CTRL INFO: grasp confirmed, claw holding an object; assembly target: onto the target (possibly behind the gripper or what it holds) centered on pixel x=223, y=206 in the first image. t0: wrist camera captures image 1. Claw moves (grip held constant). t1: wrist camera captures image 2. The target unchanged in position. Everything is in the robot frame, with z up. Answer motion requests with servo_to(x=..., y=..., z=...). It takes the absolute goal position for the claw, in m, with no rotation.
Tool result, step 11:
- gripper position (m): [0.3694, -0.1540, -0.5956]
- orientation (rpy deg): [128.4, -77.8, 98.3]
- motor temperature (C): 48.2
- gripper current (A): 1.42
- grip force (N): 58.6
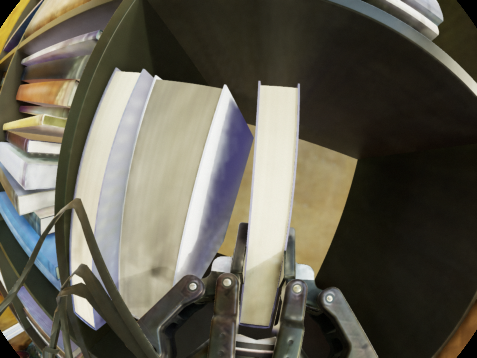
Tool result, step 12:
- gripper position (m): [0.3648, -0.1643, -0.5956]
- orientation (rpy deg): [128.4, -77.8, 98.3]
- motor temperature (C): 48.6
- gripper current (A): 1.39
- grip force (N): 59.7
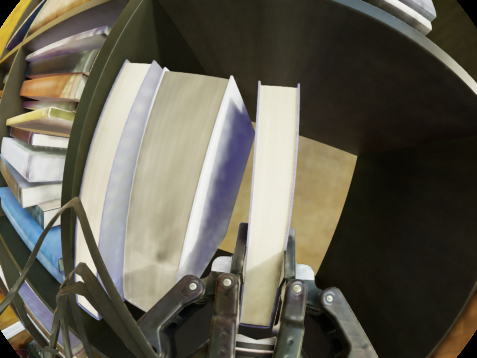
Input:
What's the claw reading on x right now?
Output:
0.3648 m

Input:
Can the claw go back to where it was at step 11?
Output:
servo_to(x=0.3694, y=-0.1540, z=-0.5956)
